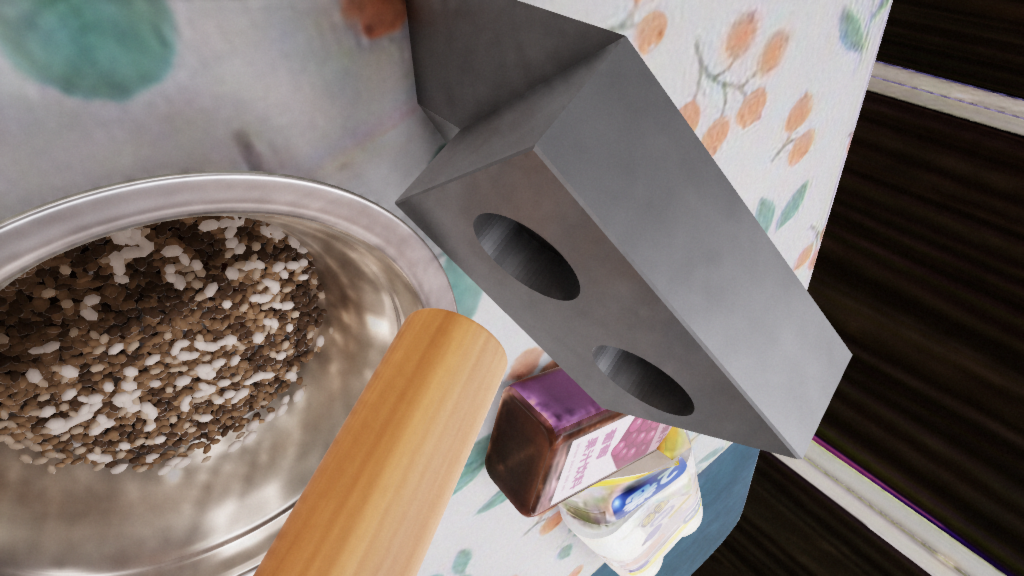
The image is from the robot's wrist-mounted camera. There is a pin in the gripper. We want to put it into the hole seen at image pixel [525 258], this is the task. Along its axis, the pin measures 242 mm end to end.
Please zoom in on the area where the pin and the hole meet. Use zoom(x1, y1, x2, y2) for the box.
zoom(200, 6, 770, 576)
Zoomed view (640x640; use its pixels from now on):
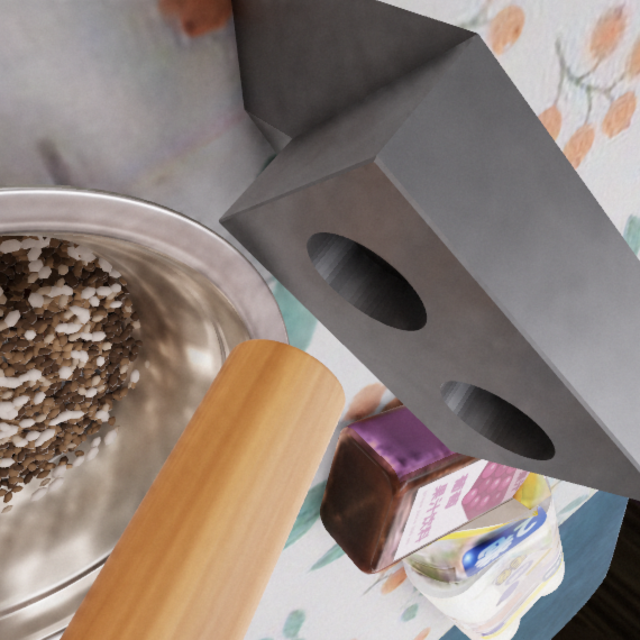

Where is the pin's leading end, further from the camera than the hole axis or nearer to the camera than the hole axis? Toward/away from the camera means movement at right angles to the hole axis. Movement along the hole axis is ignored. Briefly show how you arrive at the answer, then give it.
Leading end at (288, 378), hole at (365, 284)
Gap along the axis ≈ 20.1 mm
Pushed straight in, it lands at (342, 307)
Its miss has a component of 32.4 px further from the camera
Scale that way ≈ 1.73 px/mm
Offset = 32.4 / 1.73 = 18.7 mm
=> Further

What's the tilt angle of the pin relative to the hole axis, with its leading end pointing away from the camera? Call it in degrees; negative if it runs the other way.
19

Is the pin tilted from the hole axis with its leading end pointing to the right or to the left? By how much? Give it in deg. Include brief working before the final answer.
Leading end at (288, 378)
50 mm back along its center line: (169, 610)
If it were straight, that would be at (127, 587)
The difference has a component of 44.5 px to the right
At about 5.65 px/mm, that's 44.5 / 5.65 = 7.9 mm
Its back end leans asin(7.9 / 50) = 9° that way, so its leading end points to the left
=> Left, 9°

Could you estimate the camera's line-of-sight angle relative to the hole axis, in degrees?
67°

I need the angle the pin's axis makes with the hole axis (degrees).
21°
